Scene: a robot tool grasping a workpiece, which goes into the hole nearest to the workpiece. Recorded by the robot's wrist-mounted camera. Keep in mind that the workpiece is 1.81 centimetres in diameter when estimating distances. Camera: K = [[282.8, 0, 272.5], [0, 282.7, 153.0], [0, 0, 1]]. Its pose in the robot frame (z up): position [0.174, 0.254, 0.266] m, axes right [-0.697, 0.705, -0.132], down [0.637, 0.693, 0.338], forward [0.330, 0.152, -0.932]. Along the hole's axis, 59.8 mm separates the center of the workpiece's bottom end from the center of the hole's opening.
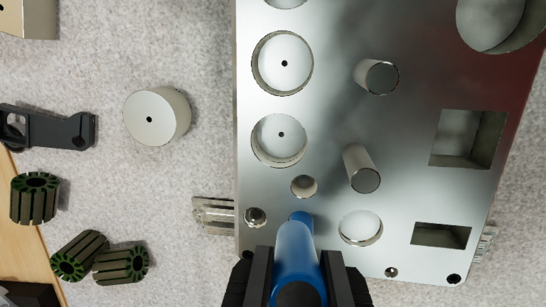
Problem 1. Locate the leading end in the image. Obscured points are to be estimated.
(294, 236)

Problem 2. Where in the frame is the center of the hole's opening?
(303, 186)

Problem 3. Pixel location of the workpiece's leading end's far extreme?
(292, 253)

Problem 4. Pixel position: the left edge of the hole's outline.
(290, 185)

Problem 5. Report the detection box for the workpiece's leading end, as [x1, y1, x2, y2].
[276, 219, 311, 253]

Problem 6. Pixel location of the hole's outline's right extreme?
(316, 188)

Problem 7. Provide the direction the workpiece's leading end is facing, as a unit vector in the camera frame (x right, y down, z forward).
[0.05, -0.02, 1.00]

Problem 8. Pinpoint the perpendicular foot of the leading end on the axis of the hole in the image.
(300, 237)

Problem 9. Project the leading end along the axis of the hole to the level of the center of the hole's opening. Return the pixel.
(299, 186)

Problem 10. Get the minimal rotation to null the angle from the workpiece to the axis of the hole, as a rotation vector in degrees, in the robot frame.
[-10, 16, 0]

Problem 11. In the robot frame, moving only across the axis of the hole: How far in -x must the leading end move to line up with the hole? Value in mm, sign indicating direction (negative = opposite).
2

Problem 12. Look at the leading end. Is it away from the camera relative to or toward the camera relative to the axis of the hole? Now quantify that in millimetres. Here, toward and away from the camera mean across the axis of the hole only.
0 mm

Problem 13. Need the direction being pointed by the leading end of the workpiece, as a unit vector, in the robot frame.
[0.28, 0.17, -0.94]

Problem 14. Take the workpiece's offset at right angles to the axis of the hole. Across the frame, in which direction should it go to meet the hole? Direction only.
right

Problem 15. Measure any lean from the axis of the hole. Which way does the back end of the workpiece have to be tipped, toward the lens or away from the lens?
Away from the lens
